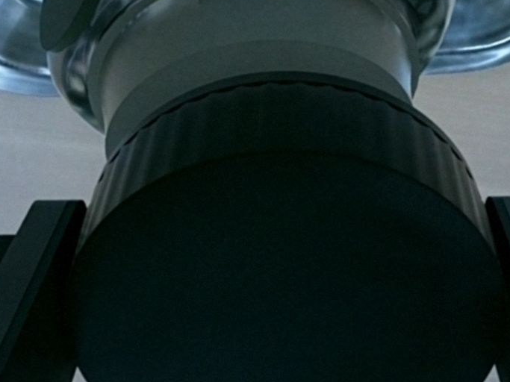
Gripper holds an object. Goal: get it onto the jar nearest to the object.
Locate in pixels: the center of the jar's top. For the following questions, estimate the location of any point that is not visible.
(263, 148)
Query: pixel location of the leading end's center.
(288, 239)
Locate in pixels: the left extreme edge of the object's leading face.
(94, 249)
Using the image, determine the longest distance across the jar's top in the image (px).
312
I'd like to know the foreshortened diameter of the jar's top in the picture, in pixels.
190
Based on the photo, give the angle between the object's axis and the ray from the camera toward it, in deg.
41.1
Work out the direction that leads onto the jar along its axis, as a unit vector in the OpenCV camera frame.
[-0.12, -0.73, 0.68]
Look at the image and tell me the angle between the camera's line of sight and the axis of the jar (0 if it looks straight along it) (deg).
53.1
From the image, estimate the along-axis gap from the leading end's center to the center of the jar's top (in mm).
18.9
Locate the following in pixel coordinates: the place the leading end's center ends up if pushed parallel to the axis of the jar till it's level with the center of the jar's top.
(278, 146)
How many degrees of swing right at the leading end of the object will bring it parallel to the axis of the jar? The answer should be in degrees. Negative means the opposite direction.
-5.1
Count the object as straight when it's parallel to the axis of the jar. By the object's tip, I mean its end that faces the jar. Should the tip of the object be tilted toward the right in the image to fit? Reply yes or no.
no
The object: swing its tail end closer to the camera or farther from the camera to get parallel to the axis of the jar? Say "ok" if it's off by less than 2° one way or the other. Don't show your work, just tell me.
farther
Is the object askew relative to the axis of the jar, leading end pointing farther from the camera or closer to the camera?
farther
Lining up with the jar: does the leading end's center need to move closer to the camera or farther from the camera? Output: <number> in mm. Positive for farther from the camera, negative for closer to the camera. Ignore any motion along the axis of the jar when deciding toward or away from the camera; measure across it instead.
0.0
